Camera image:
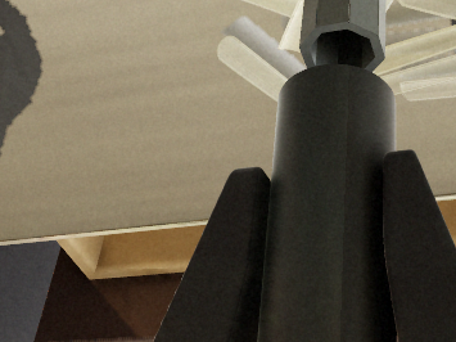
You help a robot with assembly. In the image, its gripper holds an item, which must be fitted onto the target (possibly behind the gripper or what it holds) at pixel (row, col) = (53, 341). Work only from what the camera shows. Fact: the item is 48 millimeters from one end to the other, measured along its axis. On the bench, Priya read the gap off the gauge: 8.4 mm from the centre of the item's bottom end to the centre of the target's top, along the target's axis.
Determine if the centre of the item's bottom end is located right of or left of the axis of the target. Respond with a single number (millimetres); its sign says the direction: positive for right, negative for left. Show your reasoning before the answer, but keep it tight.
Leading end at (336, 104), target at (341, 53)
Gap along the axis ≈ 8.4 mm
Pushed straight on, it lands at (338, 63)
Its miss has a component of 2.5 px left
Scale that way ≈ 6.66 px/mm
Offset = 2.5 / 6.66 = 0.4 mm
=> -0.4
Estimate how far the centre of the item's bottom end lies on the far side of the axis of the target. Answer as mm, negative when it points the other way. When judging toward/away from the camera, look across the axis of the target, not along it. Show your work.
Leading end at (336, 104), target at (341, 53)
Gap along the axis ≈ 8.4 mm
Pushed straight on, it lands at (338, 63)
Its miss has a component of 10.4 px away from the camera
Scale that way ≈ 4.64 px/mm
Offset = 10.4 / 4.64 = 2.2 mm
=> 2.2
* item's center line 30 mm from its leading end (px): (328, 284)
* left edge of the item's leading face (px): (277, 101)
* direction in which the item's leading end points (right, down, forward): [0.13, -0.75, 0.65]
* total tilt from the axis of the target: 1 deg
